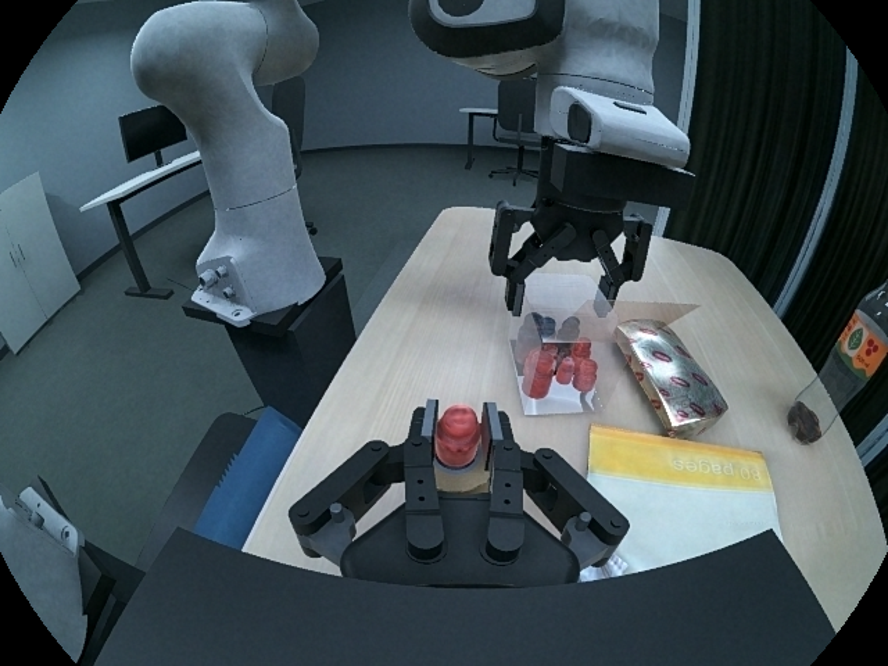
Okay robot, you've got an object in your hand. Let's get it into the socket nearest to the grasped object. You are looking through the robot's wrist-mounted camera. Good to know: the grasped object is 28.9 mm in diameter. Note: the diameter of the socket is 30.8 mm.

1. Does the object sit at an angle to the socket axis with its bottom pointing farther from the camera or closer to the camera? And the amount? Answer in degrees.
12 degrees farther

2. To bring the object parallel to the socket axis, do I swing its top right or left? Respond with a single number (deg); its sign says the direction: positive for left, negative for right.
1

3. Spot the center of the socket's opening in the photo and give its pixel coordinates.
[455, 451]

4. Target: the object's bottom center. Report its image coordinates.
[456, 448]

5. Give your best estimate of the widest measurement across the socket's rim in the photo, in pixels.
43

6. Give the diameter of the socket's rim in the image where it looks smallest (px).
36

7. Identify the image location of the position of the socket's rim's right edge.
[477, 452]

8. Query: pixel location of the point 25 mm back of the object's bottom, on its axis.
[457, 435]

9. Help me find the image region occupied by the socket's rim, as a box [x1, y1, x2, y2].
[434, 433, 476, 470]

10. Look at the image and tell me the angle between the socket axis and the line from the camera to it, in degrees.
31

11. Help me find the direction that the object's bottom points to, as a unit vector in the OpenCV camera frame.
[-0.01, 0.62, 0.78]

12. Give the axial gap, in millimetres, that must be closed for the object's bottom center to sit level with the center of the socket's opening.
5 mm

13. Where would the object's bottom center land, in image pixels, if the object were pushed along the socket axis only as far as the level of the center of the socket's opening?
[456, 451]

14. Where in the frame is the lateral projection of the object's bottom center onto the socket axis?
[455, 447]
